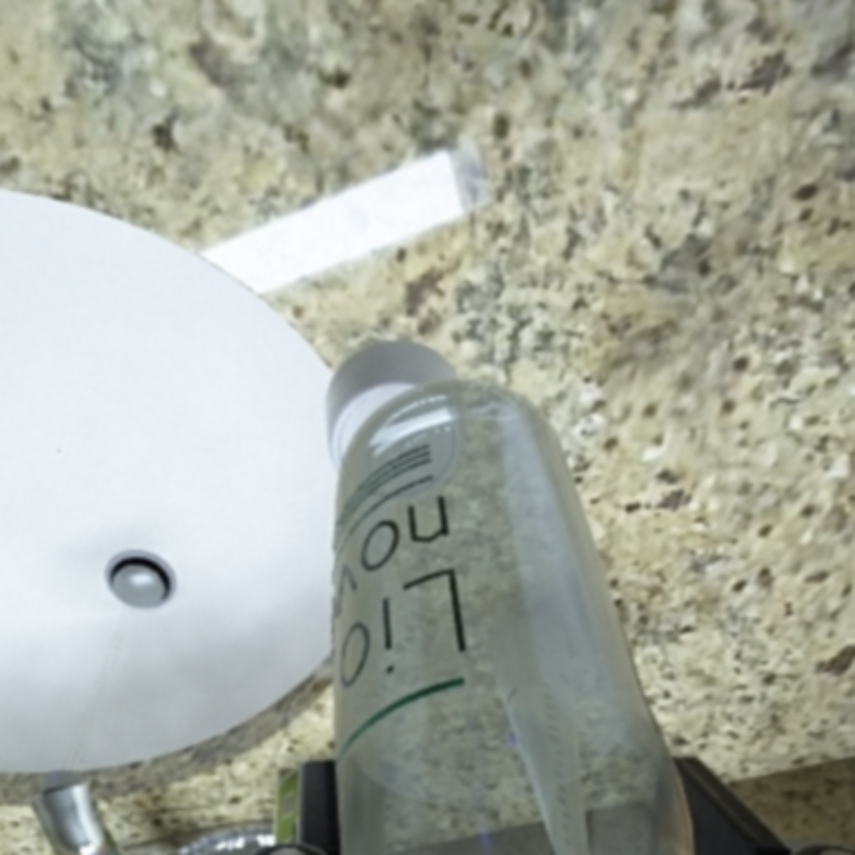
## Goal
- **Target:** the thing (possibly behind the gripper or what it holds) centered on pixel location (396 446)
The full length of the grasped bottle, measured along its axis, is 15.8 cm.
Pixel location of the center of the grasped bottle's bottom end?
[448, 478]
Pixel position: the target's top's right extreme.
[464, 436]
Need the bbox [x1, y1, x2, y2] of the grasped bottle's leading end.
[339, 375, 560, 564]
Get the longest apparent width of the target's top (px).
134
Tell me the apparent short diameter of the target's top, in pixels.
121
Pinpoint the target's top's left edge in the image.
[330, 455]
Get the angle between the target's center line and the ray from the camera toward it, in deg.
28
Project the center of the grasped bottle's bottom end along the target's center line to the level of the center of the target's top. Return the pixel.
[446, 467]
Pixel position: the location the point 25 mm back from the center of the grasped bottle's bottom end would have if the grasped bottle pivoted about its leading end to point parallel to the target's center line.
[456, 535]
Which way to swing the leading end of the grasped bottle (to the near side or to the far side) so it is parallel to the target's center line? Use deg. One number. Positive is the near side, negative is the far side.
-4
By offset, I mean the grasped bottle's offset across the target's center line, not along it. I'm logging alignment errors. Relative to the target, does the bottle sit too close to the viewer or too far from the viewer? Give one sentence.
It sits too far from the viewer.
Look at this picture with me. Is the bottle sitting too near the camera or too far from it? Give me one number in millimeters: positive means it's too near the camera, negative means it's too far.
-8 mm
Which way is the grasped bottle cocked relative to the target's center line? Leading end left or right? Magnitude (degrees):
1 deg left
